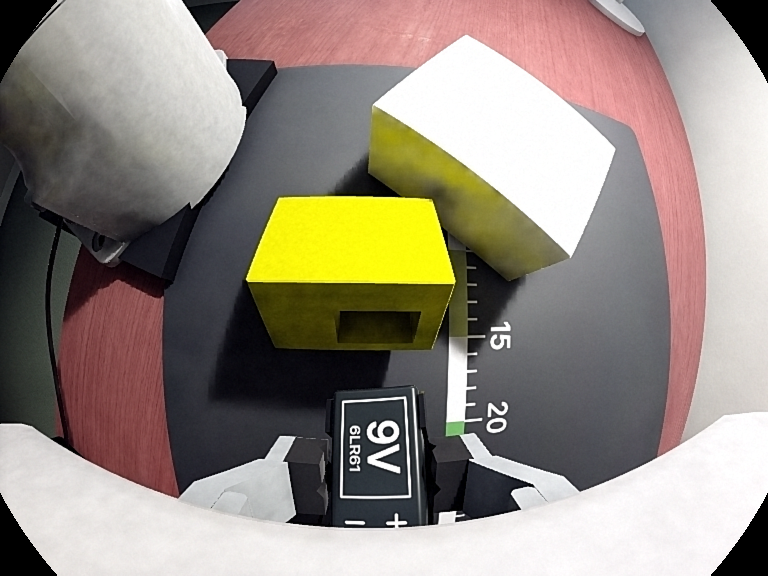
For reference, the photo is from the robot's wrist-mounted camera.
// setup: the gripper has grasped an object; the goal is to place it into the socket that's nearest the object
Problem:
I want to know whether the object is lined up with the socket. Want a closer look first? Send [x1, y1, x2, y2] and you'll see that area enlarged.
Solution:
[200, 246, 530, 576]
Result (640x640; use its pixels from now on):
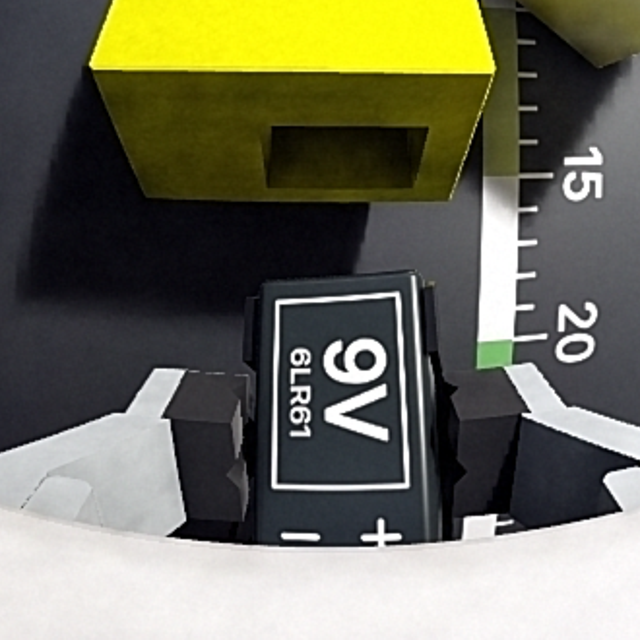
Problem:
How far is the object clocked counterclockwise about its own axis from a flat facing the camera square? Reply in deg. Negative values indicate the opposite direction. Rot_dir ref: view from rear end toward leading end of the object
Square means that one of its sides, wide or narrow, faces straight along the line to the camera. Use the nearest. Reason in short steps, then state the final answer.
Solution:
Across its leading end, its midline runs from (266, 291) to (434, 278)
Square to the camera, that would run from (263, 286) to (433, 283)
So it's rolled about 11° counterclockwise
Answer: 11
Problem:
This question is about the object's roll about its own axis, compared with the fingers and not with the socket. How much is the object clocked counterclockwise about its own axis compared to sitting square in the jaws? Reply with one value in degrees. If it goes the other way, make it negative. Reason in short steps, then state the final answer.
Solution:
Across its leading end, its midline runs from (266, 291) to (434, 278)
Square in the fingers, that would run from (263, 286) to (433, 284)
So it's rolled about 11° counterclockwise
Answer: 11
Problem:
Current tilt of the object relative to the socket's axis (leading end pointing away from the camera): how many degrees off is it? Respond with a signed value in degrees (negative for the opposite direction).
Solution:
-3
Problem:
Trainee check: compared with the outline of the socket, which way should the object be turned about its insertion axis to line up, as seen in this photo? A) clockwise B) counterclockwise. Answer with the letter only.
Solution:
A
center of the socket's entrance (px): (342, 160)
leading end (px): (348, 286)
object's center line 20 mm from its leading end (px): (351, 403)
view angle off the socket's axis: 56°
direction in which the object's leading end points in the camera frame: [-0.02, -0.78, 0.63]
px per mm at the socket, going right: 5.2
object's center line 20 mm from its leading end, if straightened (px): (352, 402)
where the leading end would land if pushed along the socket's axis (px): (345, 159)
